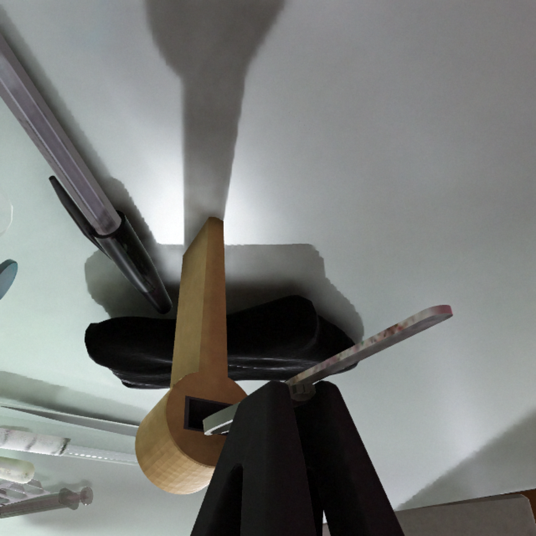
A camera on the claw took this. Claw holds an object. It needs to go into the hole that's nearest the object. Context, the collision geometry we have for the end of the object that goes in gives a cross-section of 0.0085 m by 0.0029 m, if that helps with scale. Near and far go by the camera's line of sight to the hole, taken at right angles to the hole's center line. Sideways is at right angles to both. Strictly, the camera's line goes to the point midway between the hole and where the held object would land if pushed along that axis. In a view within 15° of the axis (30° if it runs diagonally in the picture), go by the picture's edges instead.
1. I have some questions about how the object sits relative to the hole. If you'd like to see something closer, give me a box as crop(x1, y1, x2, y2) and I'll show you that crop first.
crop(130, 390, 250, 510)
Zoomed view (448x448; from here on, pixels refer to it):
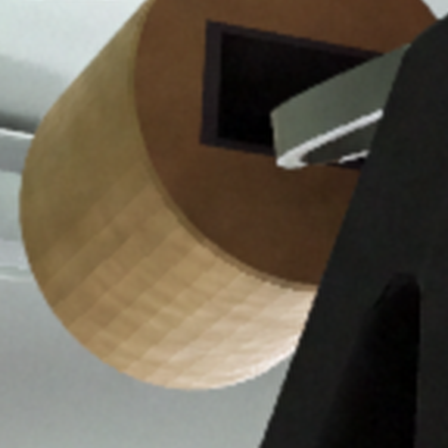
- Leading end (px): [306, 142]
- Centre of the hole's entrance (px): [309, 99]
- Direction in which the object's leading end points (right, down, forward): [-0.45, 0.39, 0.80]
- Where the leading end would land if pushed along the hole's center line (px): [270, 173]
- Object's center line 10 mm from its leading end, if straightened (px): [372, 84]
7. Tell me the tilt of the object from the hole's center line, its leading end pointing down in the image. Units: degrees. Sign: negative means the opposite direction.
-6
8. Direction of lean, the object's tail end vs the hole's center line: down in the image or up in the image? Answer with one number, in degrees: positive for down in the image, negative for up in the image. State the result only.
6
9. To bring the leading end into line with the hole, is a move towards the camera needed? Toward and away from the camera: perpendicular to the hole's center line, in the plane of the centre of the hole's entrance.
No
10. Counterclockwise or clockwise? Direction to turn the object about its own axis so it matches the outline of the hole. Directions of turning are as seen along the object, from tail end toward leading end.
Clockwise
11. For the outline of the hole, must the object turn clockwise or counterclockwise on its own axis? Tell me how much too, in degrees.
13 degrees clockwise
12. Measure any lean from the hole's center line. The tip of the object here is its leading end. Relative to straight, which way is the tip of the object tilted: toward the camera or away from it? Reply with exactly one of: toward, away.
away
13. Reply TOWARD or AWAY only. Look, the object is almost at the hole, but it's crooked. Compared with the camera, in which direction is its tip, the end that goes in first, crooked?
AWAY
